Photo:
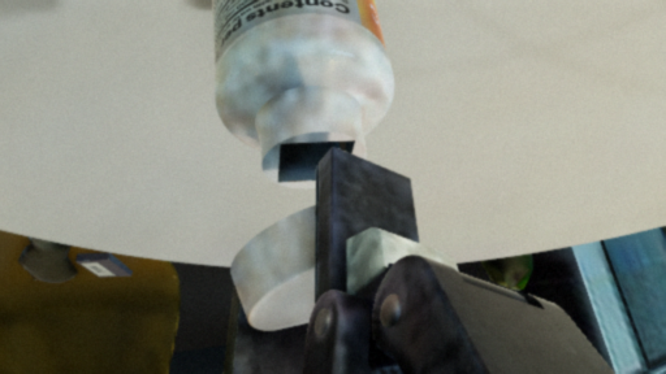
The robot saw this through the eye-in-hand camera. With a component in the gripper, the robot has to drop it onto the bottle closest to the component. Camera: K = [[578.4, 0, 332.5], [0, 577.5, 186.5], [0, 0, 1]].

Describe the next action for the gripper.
Tilt the component's back end 15.9 deg left, pivoting on its leading end. Shift the component 4.4 mm right and 16.0 mm away from the camera. Then slide it straight on.
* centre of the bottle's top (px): [314, 162]
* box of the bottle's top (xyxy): [262, 131, 367, 188]
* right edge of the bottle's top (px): [367, 155]
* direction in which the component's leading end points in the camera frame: [-0.40, -0.81, 0.44]
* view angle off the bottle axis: 58.2 deg
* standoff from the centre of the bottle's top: 32.7 mm
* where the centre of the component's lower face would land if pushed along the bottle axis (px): [295, 133]
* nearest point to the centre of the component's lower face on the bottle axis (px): [329, 266]
